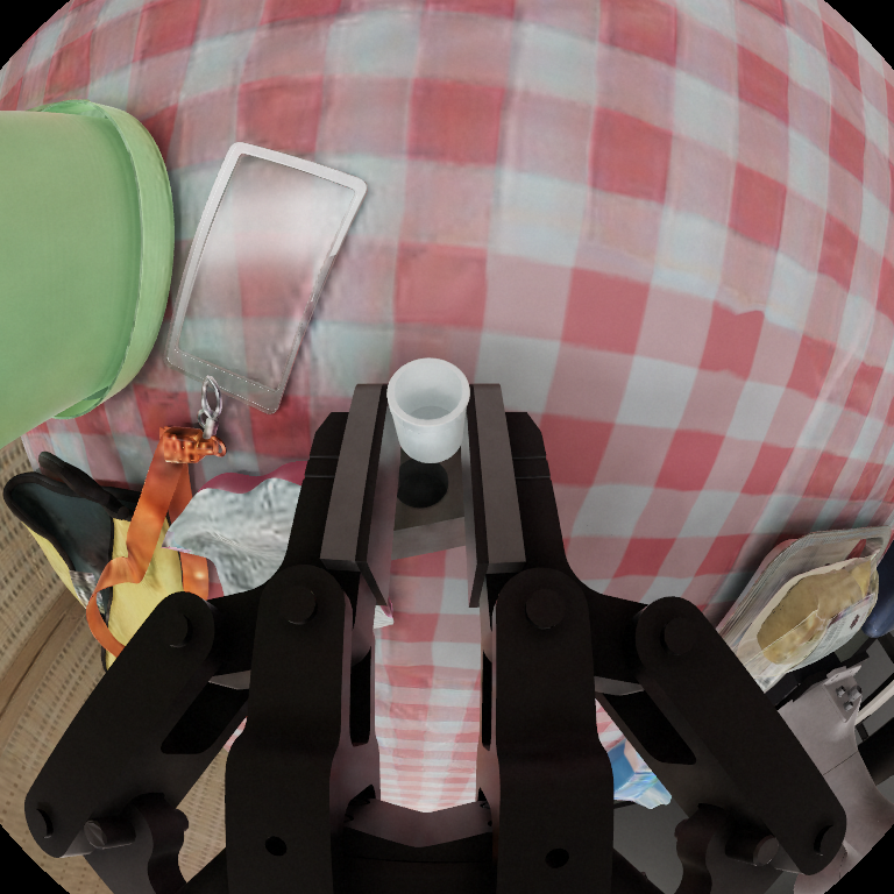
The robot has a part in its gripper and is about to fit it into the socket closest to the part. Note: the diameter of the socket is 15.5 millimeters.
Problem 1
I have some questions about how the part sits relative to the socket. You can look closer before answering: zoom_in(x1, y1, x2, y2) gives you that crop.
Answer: zoom_in(320, 350, 590, 620)
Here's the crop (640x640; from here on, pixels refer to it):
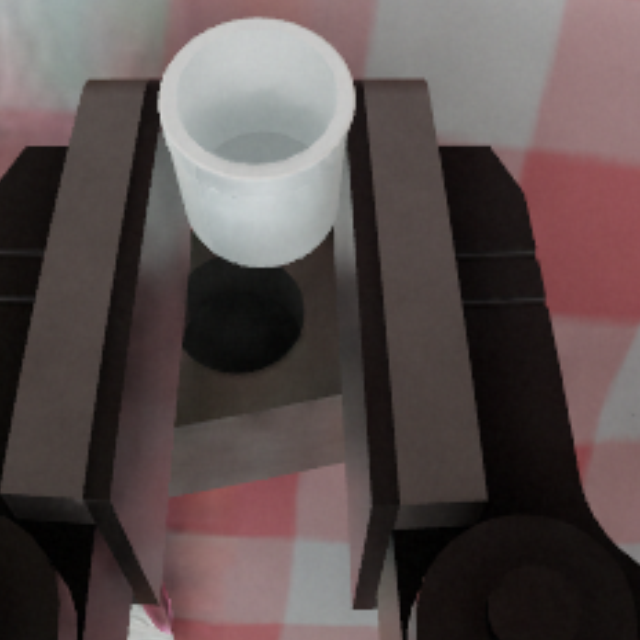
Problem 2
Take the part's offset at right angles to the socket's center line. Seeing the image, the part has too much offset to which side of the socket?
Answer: The right
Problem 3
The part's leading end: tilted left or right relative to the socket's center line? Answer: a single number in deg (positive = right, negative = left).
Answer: 0.0
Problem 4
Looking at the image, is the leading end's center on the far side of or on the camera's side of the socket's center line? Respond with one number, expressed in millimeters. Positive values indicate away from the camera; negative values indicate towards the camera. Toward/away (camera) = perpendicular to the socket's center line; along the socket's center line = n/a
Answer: -2
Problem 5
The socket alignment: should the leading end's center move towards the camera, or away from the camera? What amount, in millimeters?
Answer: away, 2 mm
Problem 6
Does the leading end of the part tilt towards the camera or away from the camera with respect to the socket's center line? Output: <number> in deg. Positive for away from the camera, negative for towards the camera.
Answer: +5.2
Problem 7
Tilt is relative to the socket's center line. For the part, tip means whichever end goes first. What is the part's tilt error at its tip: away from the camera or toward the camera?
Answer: The tip is off by 5.2° away from the camera.
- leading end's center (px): (262, 200)
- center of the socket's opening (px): (237, 311)
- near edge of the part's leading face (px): (270, 271)
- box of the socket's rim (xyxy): [171, 253, 304, 373]
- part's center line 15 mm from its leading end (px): (257, 111)
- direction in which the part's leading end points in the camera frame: [-0.01, 0.43, 0.90]
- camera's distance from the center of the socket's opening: 11.1 cm
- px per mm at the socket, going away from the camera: 7.7
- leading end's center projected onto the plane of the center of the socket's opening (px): (271, 327)
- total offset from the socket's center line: 4 mm
